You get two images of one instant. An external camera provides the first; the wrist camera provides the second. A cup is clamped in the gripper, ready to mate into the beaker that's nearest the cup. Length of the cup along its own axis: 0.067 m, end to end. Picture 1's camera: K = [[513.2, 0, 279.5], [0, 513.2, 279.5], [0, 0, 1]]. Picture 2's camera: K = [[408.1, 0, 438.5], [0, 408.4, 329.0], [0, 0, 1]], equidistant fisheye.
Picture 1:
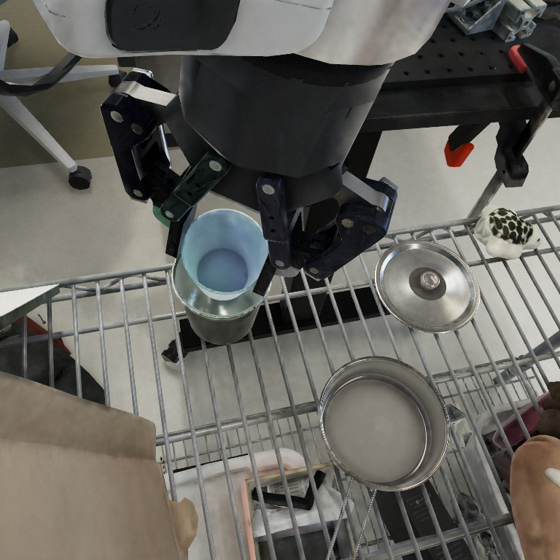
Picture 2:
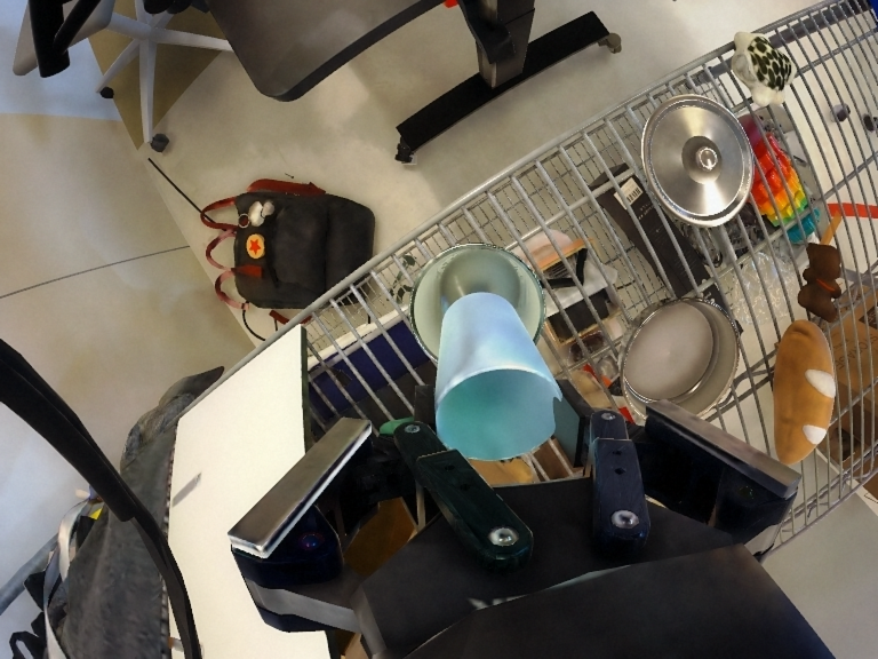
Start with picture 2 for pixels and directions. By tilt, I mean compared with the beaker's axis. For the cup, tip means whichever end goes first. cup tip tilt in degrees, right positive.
-10
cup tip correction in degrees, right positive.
10
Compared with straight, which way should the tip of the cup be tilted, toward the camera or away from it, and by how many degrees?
Away from the camera, 15°
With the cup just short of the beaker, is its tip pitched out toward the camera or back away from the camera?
Out toward the camera
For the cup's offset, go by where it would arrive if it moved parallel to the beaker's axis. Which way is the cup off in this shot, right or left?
It's off to the right.
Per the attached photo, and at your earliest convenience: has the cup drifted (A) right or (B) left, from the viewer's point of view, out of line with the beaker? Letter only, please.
A
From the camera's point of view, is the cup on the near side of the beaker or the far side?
The far side.
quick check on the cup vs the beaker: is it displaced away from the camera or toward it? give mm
away from the camera, 4 mm
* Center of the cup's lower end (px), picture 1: [222, 273]
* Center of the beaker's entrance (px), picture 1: [222, 273]
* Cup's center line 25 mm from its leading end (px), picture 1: [223, 265]
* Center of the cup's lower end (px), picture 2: [480, 324]
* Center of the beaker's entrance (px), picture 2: [476, 312]
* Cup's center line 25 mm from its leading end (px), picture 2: [486, 353]
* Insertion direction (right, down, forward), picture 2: [0.12, -0.30, 0.95]
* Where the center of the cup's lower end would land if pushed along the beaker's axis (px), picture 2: [480, 320]
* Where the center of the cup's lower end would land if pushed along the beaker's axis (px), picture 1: [222, 279]
